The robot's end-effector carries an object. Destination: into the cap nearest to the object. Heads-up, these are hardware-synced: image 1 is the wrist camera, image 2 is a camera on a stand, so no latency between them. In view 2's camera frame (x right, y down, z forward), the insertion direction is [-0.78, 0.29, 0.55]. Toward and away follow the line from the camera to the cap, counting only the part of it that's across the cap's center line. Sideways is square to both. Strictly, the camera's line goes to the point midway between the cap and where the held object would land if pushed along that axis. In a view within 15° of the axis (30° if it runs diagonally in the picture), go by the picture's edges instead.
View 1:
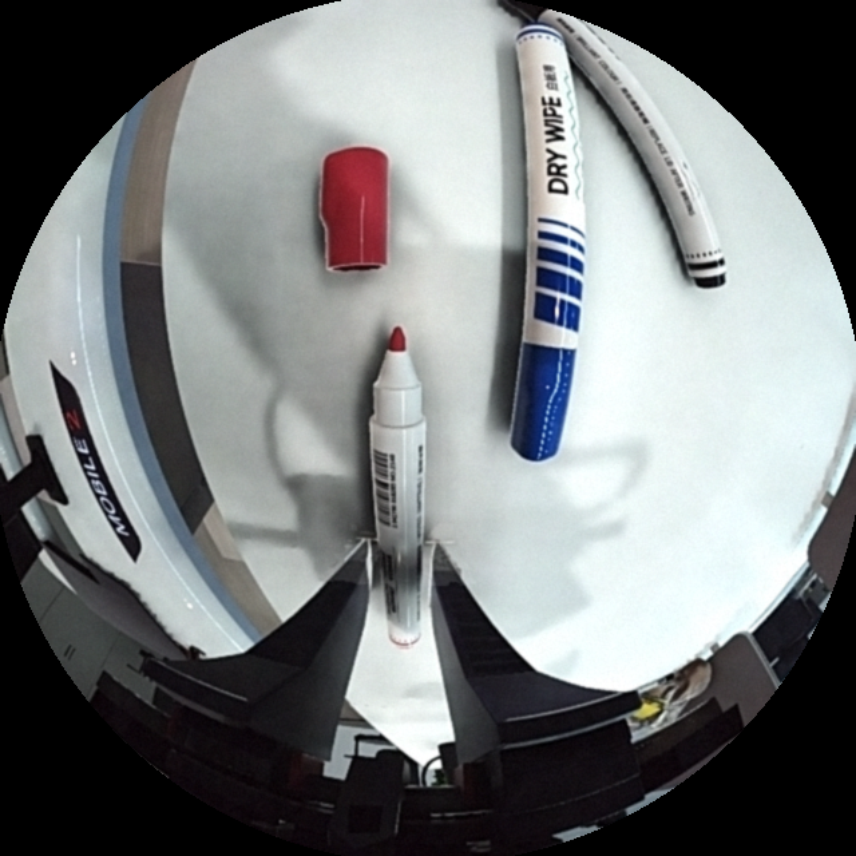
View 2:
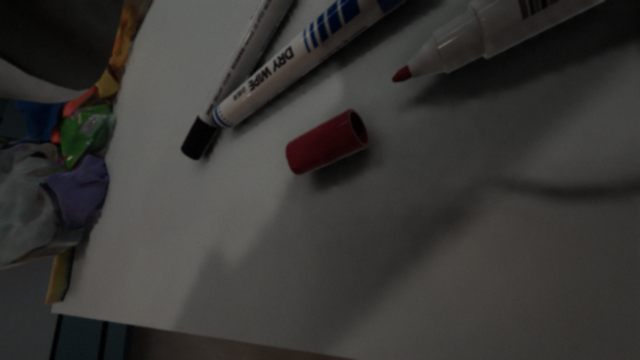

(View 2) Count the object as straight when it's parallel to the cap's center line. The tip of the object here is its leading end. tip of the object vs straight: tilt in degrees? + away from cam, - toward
+3°
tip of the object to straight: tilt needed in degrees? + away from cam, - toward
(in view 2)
-3°
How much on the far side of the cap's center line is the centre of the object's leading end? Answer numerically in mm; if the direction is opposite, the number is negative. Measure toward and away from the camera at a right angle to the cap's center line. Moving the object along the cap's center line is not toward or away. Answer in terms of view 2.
4.6
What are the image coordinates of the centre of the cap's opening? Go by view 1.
(357, 267)
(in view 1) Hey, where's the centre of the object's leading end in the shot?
(398, 326)
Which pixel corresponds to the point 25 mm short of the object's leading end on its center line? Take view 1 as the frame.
(397, 423)
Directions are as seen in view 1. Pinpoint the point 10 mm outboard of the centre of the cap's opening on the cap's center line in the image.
(358, 307)
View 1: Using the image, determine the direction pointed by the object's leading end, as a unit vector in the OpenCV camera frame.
[0.03, -0.93, -0.37]
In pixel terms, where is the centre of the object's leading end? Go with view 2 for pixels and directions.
(392, 80)
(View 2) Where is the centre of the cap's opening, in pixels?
(359, 127)
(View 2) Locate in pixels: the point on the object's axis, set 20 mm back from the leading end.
(462, 41)
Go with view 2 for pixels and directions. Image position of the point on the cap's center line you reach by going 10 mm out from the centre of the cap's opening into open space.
(385, 114)
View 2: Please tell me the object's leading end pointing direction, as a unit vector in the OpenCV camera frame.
[-0.76, 0.27, 0.58]
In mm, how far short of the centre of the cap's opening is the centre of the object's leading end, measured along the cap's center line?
15.1 mm
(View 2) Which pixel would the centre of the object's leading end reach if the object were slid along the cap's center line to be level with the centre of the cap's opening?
(352, 103)
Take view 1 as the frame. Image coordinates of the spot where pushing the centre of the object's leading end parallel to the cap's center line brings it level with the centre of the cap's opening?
(397, 265)
